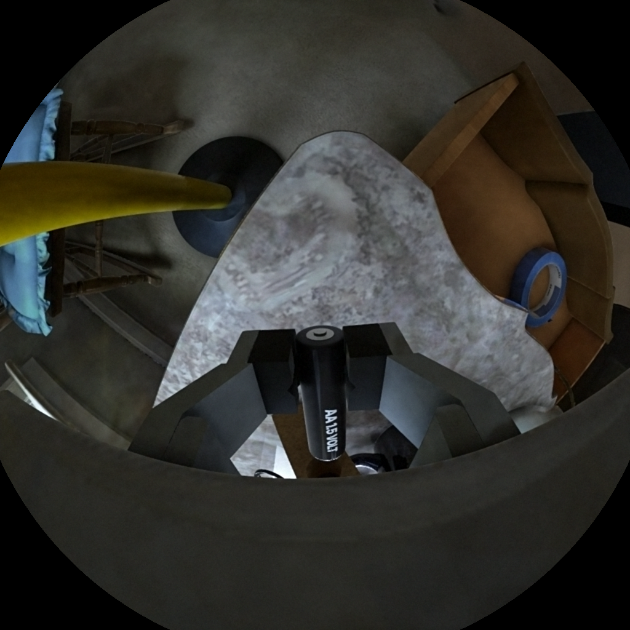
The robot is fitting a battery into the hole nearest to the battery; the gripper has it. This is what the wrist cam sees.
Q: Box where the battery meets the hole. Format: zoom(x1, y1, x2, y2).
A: zoom(220, 320, 440, 540)
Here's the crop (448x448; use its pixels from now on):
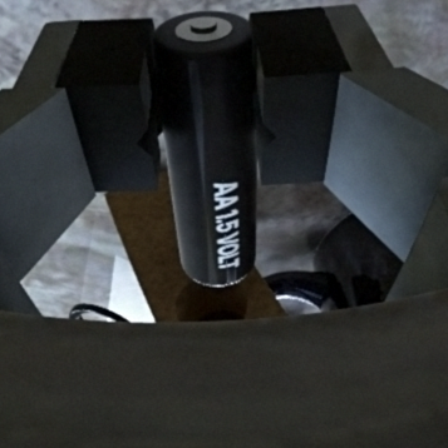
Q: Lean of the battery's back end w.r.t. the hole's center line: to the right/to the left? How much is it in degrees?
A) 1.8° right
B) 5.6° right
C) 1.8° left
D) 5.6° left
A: B
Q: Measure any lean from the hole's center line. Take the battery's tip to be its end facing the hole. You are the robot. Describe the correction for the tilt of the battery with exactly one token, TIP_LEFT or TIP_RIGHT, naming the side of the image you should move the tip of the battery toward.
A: TIP_RIGHT
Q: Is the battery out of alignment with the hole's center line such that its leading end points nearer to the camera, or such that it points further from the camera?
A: nearer
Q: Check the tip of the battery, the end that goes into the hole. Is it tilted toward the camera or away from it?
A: Toward the camera
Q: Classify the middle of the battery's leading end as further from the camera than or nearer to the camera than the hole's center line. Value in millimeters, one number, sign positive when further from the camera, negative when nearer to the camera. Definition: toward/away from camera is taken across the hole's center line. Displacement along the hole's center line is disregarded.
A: -6
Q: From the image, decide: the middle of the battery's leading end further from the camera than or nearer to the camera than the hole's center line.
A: nearer
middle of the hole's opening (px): [211, 304]
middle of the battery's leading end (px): [218, 259]
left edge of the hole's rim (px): [175, 312]
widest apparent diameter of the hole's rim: 73 px
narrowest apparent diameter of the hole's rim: 60 px
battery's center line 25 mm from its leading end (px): [212, 165]
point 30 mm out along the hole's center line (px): [192, 240]
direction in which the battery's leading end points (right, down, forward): [0.07, 0.93, 0.35]
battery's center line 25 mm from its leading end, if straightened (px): [199, 177]
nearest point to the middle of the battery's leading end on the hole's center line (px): [192, 241]
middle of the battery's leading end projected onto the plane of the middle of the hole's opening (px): [232, 320]
